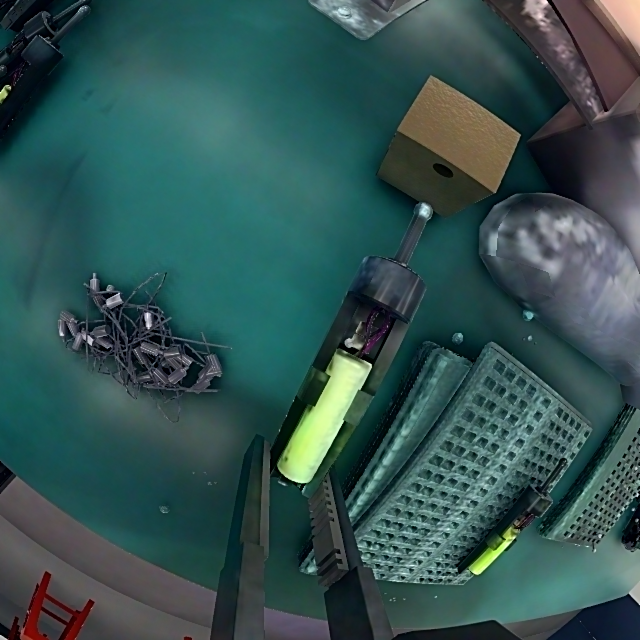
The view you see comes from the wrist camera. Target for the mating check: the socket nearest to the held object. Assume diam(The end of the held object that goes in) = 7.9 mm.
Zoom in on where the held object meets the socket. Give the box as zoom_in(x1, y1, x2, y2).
zoom_in(380, 140, 500, 260)
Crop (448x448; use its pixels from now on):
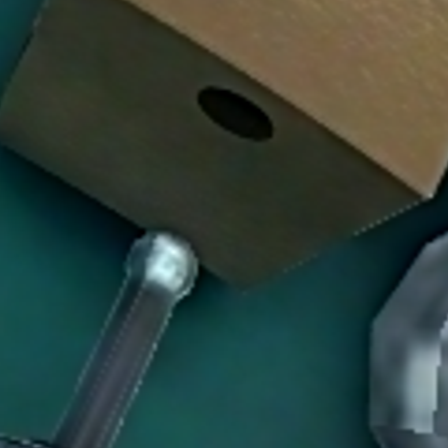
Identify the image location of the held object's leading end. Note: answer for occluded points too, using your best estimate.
(173, 239)
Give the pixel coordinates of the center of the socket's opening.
(235, 114)
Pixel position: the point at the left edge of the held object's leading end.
(147, 226)
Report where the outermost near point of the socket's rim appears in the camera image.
(244, 97)
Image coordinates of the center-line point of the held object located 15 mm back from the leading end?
(123, 351)
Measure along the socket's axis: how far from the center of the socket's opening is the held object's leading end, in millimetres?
15 mm
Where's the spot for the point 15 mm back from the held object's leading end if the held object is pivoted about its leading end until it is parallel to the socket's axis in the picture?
(111, 353)
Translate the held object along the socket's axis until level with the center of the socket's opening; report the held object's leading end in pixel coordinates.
(230, 132)
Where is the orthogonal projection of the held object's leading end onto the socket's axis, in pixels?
(176, 223)
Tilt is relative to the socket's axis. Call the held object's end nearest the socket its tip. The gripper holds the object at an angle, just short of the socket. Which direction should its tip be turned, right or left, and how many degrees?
Right, 4 degrees
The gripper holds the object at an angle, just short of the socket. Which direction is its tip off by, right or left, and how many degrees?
Left, 4 degrees
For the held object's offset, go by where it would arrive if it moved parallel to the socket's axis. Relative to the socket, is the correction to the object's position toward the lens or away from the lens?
Toward the lens
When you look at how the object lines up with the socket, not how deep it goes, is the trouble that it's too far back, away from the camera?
Yes
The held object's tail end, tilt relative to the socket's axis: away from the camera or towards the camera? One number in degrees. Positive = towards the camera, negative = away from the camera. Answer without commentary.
8
